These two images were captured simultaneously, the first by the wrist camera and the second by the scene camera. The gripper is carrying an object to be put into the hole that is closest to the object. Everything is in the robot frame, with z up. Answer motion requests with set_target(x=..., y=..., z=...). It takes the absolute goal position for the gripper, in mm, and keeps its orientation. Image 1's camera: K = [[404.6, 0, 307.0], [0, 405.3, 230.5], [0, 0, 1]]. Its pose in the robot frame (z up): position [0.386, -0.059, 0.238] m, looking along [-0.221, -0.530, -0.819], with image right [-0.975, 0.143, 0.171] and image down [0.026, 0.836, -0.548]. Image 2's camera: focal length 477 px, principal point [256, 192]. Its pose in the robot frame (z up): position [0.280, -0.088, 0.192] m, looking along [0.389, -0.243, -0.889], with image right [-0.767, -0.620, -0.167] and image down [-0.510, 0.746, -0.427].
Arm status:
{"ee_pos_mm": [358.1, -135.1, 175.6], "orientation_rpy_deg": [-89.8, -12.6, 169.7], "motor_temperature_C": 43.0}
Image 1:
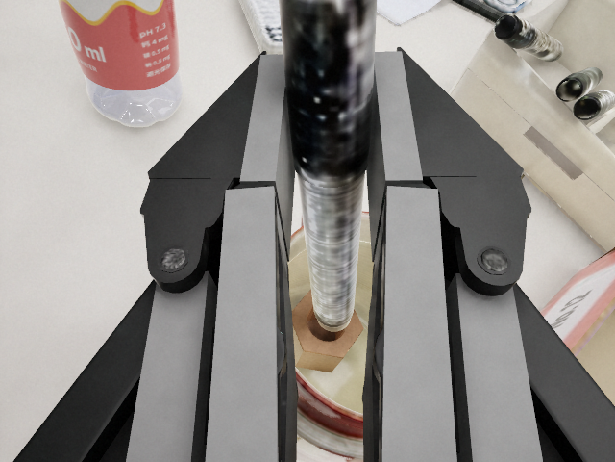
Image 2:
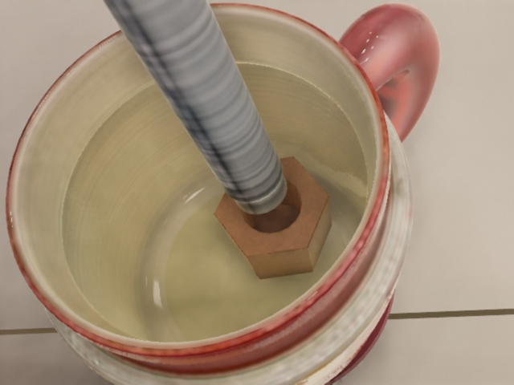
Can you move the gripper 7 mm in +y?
set_target(x=358.1, y=-128.1, z=175.6)
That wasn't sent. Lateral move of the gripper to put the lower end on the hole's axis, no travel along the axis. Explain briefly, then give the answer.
Now at [358.1, -135.1, 175.6]
Move by [0.6, -1.9, 0.0]
x: 358.1 + 0.6 = 358.7
y: -135.1 - 1.9 = -137.0
z: 175.6 + 0.0 = 175.6
Answer: set_target(x=358.7, y=-137.0, z=175.6)
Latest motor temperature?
43.0 C
